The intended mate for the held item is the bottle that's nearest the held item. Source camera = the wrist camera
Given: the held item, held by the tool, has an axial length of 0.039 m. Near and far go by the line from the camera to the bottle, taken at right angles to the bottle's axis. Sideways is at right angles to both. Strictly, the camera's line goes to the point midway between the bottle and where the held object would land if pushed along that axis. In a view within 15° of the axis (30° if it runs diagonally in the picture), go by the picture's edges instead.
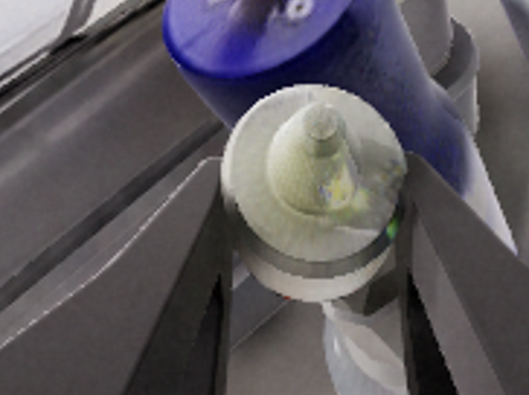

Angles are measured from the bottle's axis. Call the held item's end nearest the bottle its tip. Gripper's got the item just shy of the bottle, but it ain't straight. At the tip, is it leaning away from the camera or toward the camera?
Away

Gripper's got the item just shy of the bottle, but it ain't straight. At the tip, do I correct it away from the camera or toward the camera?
Toward

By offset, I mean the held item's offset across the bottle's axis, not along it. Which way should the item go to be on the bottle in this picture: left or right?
right

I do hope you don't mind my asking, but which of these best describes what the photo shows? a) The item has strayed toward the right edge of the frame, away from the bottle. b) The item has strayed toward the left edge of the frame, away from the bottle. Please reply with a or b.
b

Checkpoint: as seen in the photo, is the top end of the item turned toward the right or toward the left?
right

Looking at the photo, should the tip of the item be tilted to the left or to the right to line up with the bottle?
To the right.

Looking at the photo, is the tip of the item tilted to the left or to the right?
To the left.

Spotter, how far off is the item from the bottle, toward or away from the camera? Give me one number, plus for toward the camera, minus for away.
-1.6 mm

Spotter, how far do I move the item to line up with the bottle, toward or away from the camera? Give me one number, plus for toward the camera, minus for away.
+1.6 mm

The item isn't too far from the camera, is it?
Yes, it is.
